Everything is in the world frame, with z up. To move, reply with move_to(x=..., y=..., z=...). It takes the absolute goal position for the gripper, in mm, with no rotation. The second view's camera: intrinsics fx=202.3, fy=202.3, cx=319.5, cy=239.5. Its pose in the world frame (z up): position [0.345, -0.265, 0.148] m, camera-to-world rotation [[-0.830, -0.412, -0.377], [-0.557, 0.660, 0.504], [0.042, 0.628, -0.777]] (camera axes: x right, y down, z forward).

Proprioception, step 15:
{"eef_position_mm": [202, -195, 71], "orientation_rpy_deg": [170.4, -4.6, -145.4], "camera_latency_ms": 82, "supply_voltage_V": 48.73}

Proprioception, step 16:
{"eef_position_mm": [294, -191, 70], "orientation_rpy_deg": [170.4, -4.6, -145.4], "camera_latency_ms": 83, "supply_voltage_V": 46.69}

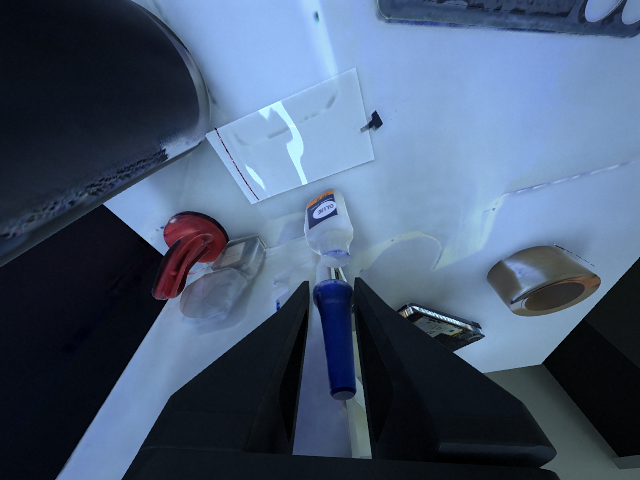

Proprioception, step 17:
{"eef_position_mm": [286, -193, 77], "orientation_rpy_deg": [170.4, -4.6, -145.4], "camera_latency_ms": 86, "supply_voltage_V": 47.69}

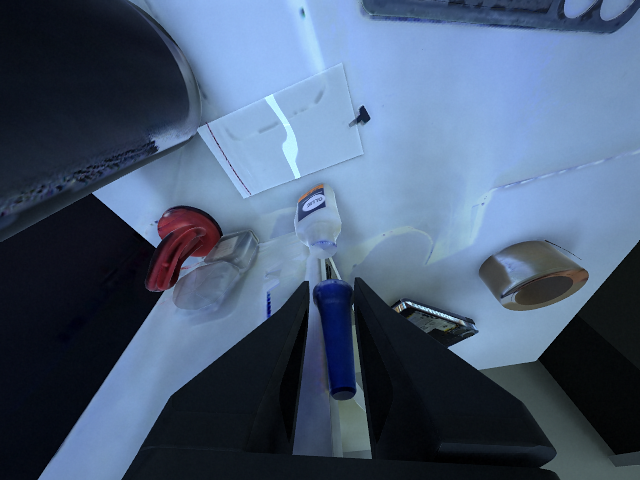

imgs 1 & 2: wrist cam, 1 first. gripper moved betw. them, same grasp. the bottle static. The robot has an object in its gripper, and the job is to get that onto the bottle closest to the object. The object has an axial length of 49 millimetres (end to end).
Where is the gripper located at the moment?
[286, -193, 77]
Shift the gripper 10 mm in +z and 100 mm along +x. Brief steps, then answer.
Now at [286, -193, 77]
Move by [100, 0, 10]
x: 286 + 100 = 386
y: -193 + 0 = -193
z: 77 + 10 = 87
Final answer: move_to(x=386, y=-193, z=87)
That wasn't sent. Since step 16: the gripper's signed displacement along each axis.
[-8, -2, 7]
